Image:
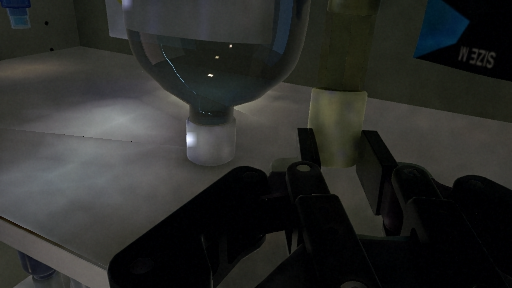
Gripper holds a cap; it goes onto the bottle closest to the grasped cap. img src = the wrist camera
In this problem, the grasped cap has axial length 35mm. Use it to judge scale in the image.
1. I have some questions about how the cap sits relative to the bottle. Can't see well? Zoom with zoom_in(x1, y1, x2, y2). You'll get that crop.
zoom_in(280, 50, 430, 200)
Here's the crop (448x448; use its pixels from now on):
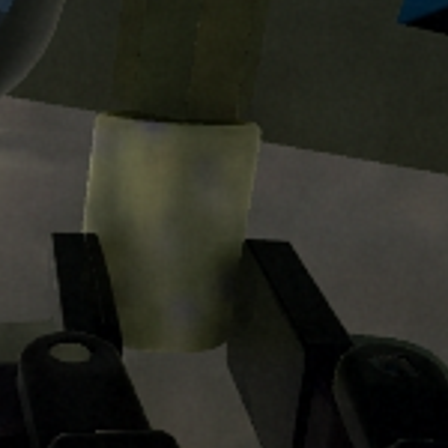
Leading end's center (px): (177, 117)
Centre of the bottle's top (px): (180, 101)
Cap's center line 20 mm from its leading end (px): (164, 244)
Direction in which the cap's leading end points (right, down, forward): [0.05, -0.97, -0.24]
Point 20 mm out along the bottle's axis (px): (161, 222)
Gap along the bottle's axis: 0.0027 m
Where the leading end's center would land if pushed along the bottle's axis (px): (180, 100)
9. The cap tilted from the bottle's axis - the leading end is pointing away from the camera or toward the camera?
Away
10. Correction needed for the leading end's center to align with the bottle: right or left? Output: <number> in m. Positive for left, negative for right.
0.0000
